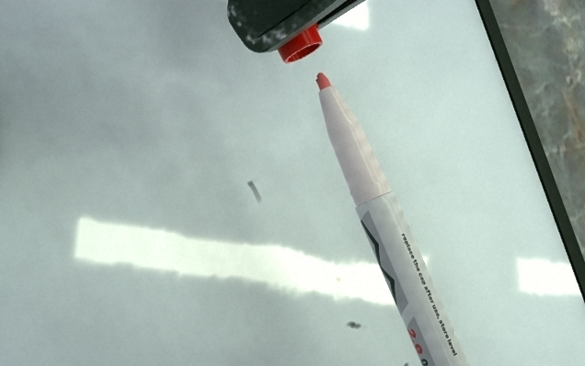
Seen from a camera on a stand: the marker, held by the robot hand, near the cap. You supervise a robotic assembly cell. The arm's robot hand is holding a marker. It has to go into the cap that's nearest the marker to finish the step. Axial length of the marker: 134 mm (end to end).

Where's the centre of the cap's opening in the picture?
(303, 52)

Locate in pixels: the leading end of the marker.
(319, 73)

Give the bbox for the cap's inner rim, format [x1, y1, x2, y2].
[287, 43, 319, 61]

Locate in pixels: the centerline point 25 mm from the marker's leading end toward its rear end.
(360, 169)

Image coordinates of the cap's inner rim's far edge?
(305, 56)

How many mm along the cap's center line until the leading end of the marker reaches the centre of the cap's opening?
6.4 mm

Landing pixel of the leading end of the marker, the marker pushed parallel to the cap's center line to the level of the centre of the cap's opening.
(306, 49)

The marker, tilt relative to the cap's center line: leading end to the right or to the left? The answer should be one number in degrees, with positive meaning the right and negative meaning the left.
4

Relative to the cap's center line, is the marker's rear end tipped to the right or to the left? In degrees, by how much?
4° left
